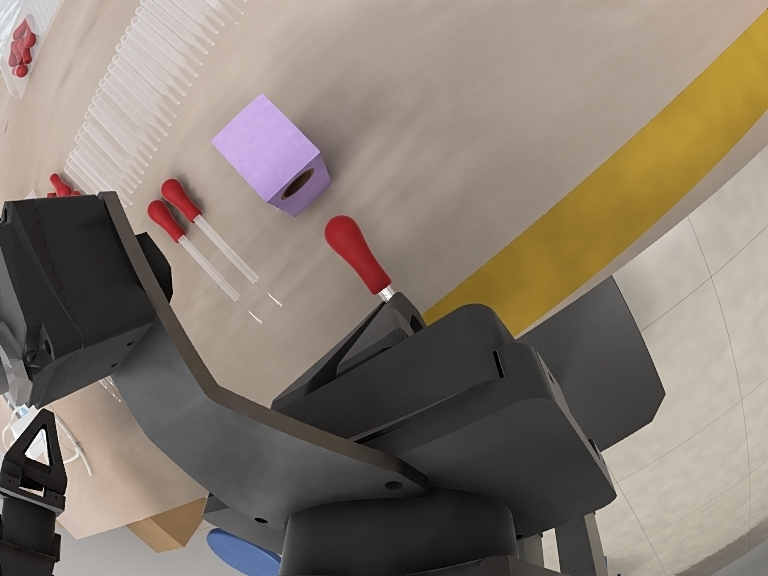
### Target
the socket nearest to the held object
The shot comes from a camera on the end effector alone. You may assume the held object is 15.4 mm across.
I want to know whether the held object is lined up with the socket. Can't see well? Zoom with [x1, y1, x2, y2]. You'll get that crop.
[240, 170, 410, 340]
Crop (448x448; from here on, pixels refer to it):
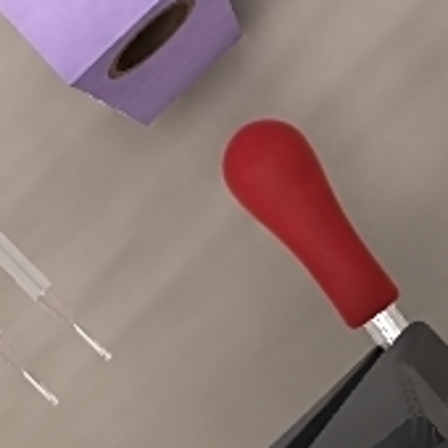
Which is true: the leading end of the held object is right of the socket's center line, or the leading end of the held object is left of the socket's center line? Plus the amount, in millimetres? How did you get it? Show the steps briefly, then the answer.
Leading end at [240, 128], socket at [152, 37]
Gap along the axis ≈ 21.3 mm
Pushed straight in, it lands at [154, 36]
Its miss has a component of 2.0 px right
Scale that way ≈ 6.06 px/mm
Offset = 2.0 / 6.06 = 0.3 mm
=> Right, 0.3 mm
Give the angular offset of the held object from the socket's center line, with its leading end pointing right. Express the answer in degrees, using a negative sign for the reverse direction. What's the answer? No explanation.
7
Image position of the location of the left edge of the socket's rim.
[116, 71]
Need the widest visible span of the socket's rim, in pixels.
98 px
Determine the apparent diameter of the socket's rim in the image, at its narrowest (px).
23 px
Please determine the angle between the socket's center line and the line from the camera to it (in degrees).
76°
